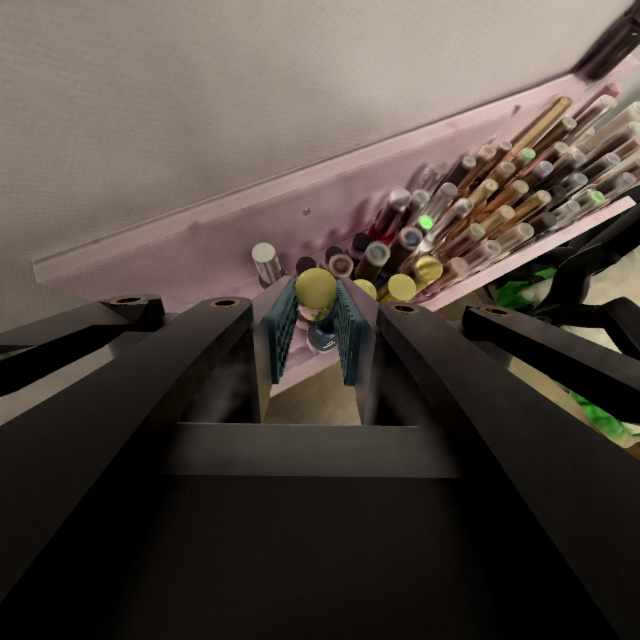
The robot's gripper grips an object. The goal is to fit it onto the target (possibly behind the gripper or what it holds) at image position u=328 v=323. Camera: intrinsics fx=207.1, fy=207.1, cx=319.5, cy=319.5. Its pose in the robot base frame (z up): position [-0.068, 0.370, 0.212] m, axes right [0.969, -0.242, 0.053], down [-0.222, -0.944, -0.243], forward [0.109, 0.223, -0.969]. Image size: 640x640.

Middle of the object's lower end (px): (315, 305)
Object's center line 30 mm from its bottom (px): (316, 291)
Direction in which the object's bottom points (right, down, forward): [-0.04, 0.16, 0.99]
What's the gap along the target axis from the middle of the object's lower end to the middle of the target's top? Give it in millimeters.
Hard to tell when looking along the axis: about 3 to 17 mm. A side view would help.
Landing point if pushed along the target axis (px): (315, 307)
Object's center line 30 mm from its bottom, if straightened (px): (317, 286)
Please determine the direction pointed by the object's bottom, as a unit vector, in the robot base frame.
[0.04, 0.08, -1.00]
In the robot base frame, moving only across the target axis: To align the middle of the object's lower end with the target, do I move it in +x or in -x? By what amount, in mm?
+x, 5.9 mm
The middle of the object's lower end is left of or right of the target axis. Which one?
Left
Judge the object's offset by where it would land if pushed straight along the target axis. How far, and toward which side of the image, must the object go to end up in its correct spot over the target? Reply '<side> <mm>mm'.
right 10.9mm
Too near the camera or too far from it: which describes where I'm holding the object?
Too far from it.
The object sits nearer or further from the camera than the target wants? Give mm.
Further, 8.5 mm.
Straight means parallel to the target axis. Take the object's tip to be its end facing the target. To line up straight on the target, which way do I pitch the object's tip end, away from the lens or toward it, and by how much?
Toward the lens, 5°
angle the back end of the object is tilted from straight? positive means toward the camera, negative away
+5°
